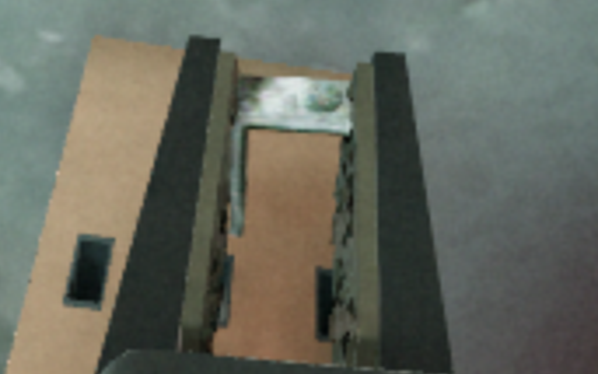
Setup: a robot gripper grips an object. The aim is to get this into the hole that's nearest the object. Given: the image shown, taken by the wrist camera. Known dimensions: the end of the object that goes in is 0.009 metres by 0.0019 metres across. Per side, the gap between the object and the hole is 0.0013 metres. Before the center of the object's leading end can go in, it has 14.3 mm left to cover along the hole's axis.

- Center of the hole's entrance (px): (212, 287)
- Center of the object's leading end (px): (238, 221)
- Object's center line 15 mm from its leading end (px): (240, 138)
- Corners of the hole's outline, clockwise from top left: (200, 256), (230, 260), (225, 320), (193, 316)
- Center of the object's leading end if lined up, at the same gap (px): (226, 218)
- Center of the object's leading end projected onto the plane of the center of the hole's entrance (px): (224, 290)
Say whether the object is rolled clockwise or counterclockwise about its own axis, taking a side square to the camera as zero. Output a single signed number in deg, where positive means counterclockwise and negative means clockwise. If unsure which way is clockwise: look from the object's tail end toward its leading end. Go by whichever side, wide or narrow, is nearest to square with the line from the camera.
-3.1
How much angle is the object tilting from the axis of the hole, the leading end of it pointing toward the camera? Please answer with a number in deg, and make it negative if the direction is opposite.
0.1
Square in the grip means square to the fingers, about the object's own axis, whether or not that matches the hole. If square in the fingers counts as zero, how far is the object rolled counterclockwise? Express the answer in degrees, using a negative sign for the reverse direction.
-0.2
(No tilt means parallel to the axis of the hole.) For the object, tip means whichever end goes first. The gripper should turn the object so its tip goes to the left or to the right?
So the tip goes to the left.
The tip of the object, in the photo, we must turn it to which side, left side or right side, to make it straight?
left
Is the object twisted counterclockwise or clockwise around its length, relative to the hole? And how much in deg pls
Clockwise, 1.2°
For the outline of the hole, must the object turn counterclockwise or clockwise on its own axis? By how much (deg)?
Counterclockwise, 1.2°
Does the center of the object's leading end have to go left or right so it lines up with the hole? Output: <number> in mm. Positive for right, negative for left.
-2
